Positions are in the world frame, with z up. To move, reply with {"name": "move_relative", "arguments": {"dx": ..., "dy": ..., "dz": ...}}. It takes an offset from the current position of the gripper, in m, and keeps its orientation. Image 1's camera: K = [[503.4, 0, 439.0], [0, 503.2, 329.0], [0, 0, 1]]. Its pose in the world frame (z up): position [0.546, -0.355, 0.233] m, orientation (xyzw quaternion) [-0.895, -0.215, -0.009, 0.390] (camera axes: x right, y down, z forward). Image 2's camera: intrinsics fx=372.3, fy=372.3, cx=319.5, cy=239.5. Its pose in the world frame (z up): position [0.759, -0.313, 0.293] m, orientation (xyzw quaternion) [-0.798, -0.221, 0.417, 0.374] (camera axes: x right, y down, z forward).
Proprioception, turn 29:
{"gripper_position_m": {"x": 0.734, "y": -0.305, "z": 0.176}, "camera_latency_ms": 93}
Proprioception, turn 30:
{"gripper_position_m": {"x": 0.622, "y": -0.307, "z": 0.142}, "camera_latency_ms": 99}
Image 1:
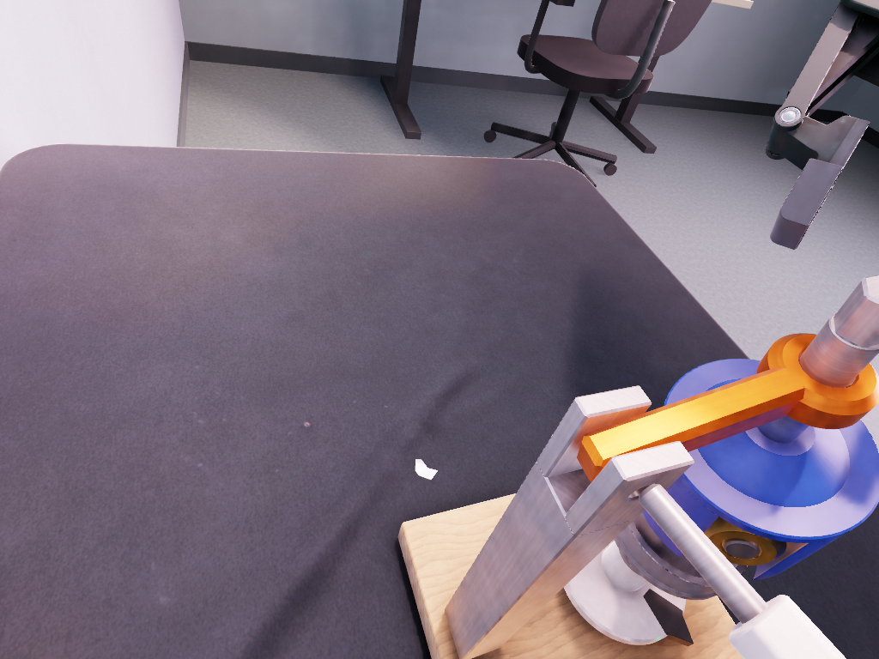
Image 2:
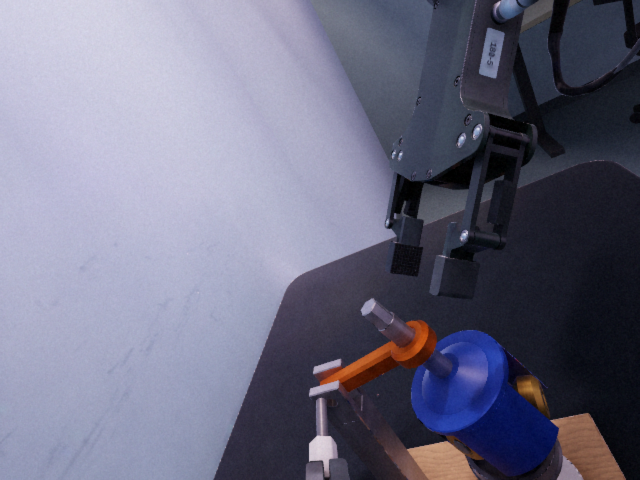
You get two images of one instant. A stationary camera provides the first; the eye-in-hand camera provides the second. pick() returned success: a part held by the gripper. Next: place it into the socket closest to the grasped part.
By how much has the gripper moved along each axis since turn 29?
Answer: {"x": -0.112, "y": -0.002, "z": -0.034}
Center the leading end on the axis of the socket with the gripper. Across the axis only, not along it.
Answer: {"name": "move_relative", "arguments": {"dx": 0.002, "dy": 0.002, "dz": -0.006}}
